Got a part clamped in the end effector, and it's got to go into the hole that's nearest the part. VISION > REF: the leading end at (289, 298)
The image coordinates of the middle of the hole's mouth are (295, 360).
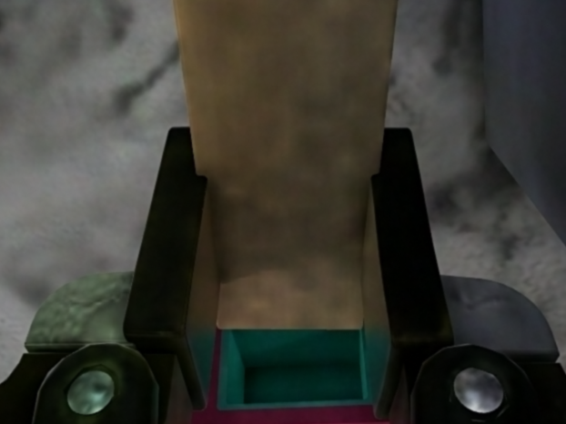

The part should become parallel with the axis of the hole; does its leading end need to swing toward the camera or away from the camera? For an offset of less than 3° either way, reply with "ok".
away
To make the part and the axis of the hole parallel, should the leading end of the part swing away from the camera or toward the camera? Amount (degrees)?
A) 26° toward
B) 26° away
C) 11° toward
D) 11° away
D
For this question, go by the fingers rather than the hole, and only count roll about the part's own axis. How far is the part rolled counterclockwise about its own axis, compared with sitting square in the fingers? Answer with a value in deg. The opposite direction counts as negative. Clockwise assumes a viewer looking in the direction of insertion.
0
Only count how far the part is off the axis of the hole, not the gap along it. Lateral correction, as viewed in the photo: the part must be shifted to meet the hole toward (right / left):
Left
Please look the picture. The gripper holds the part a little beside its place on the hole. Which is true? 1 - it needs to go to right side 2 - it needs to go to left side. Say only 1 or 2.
2
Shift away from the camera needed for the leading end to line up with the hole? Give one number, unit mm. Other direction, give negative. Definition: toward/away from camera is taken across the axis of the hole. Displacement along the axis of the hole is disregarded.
-2.4
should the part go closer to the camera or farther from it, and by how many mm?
closer to the camera, 2.4 mm
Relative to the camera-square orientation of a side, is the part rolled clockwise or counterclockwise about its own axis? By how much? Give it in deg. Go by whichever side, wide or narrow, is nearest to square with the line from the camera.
clockwise, 1°
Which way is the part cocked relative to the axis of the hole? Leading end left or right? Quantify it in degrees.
left, 6°
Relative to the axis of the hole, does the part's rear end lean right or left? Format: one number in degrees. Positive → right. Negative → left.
6
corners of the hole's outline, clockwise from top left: (230, 324), (360, 318), (368, 399), (225, 404)
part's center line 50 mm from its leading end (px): (286, 37)
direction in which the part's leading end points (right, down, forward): [0.02, 0.76, 0.65]
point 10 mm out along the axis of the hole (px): (291, 338)
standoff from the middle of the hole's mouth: 20.7 mm
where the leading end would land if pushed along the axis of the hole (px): (298, 348)
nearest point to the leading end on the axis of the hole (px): (286, 311)
